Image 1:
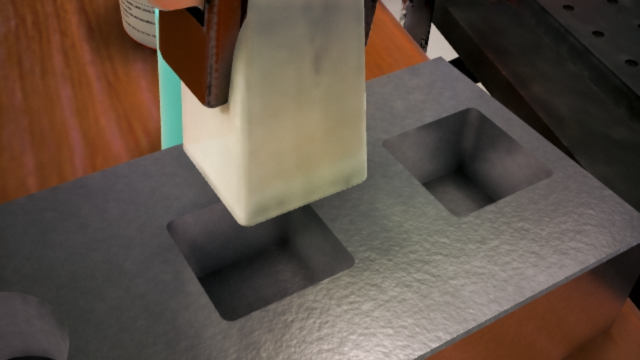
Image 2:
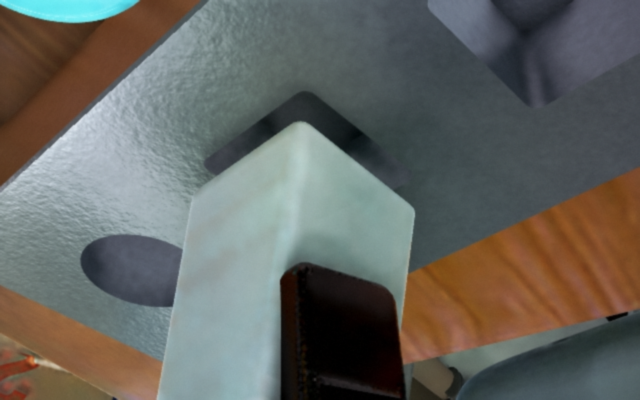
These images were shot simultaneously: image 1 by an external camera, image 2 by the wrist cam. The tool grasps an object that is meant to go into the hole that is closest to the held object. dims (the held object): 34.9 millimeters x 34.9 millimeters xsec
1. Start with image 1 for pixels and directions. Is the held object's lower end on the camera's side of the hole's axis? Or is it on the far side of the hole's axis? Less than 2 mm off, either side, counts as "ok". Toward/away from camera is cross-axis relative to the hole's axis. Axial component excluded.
Far side
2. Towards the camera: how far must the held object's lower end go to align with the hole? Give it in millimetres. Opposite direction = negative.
10
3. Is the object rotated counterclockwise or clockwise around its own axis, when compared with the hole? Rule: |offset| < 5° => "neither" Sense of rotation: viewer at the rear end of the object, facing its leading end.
neither
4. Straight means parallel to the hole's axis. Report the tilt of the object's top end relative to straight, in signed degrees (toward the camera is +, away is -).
-2°
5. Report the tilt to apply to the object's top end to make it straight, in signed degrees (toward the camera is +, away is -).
+2°
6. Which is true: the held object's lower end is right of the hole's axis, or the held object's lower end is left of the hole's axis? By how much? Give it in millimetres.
4 mm right
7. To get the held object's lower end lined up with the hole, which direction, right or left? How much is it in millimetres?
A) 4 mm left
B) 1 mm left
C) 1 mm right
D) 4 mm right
A
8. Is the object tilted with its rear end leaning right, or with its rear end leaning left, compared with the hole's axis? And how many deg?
1° left
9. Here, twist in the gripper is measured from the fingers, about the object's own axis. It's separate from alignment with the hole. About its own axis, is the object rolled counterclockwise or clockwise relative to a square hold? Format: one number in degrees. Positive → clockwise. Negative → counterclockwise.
7
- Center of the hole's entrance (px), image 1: (259, 243)
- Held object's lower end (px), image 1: (273, 164)
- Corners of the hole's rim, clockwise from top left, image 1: (163, 223), (286, 176), (359, 264), (225, 324)
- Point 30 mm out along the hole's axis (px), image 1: (256, 155)
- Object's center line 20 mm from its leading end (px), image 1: (271, 98)
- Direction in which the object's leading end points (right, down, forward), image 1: [-0.02, 0.76, 0.65]
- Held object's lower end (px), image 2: (303, 200)
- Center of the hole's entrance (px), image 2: (307, 170)
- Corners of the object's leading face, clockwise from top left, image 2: (189, 192), (301, 113), (419, 209), (305, 269)
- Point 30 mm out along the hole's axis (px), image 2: (295, 274)
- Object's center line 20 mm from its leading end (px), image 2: (291, 277)
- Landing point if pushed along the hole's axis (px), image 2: (310, 139)
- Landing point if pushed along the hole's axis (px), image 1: (273, 215)
